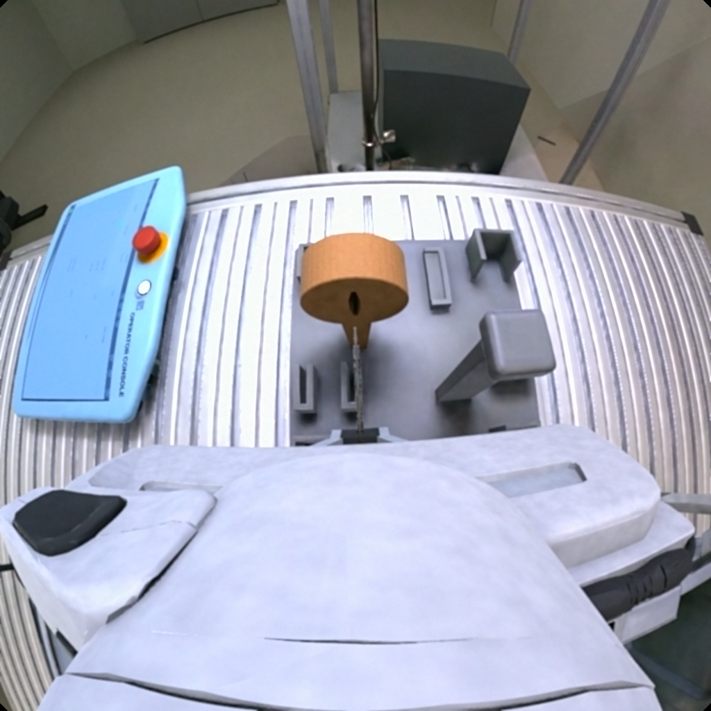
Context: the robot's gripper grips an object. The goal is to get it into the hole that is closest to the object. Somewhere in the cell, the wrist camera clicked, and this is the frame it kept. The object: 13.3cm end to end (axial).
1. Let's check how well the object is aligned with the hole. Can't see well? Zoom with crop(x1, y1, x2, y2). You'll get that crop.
crop(290, 260, 480, 450)
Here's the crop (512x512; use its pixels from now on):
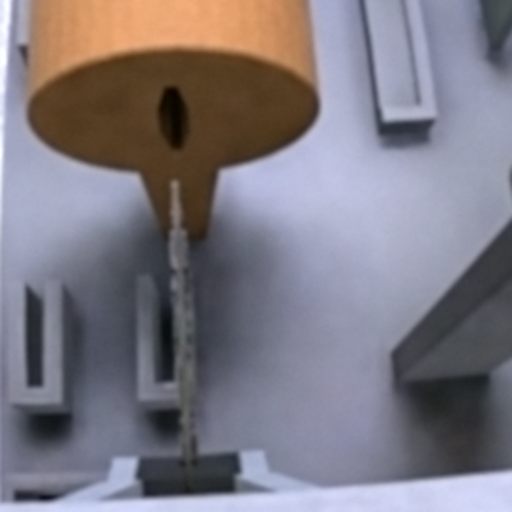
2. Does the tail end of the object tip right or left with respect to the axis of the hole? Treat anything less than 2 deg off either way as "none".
none
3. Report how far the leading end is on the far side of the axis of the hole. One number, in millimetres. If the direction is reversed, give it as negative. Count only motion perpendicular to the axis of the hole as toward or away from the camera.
15
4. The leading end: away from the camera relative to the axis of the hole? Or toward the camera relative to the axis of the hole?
away
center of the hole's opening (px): (173, 120)
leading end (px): (177, 205)
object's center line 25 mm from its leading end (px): (183, 312)
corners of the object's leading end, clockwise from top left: (172, 181), (177, 181), (182, 225), (177, 225)
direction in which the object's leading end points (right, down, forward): [-0.05, -0.96, 0.29]
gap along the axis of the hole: 14 mm
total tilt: 1 deg
